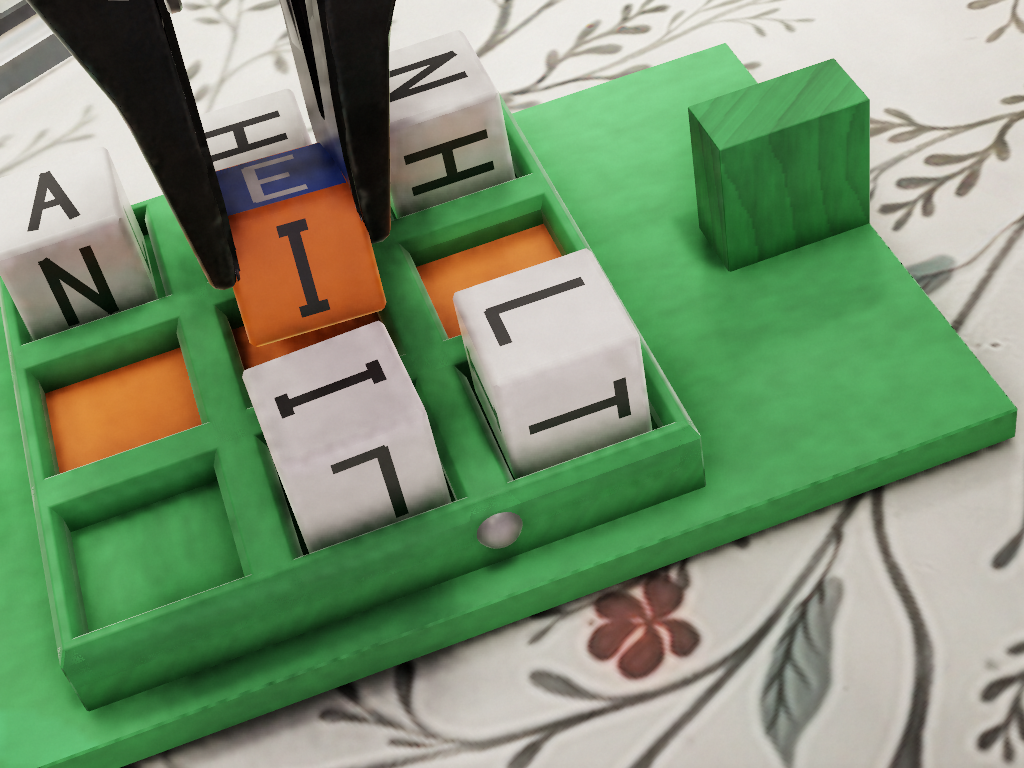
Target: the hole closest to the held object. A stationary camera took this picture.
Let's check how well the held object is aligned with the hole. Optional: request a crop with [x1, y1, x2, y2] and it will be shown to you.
[120, 150, 470, 500]
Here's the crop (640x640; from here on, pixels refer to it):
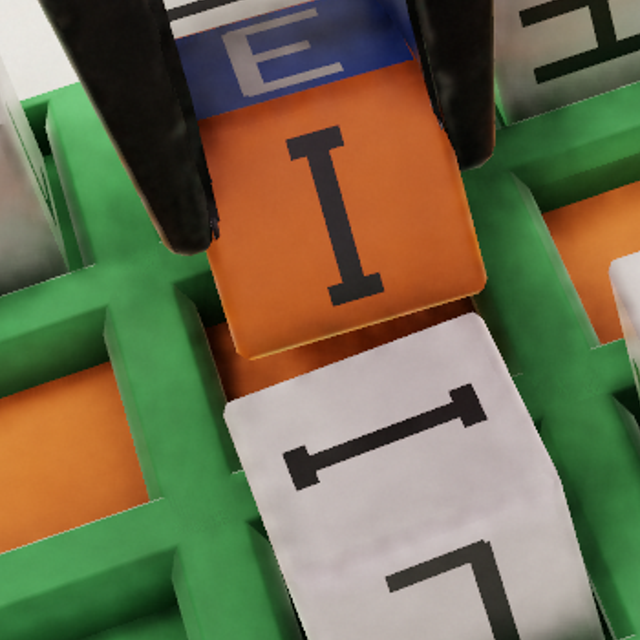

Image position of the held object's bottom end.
(347, 279)

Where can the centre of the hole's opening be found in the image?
(342, 325)

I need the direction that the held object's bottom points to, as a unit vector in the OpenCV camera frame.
[0.19, 0.85, 0.50]

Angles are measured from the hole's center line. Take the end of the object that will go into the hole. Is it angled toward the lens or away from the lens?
Toward the lens

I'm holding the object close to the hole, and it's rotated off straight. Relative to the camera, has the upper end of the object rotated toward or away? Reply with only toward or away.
away

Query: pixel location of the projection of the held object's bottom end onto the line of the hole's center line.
(329, 287)

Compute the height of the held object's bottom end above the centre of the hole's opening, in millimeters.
4.3

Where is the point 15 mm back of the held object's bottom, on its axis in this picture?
(299, 110)

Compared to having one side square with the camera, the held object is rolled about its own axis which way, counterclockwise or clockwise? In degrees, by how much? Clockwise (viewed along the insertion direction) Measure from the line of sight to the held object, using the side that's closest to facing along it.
2° counterclockwise

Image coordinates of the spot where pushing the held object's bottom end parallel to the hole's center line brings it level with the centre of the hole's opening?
(360, 317)

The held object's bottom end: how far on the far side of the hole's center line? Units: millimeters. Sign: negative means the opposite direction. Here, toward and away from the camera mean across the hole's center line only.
+0.3

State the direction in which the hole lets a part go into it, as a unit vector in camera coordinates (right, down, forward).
[0.15, 0.69, 0.71]
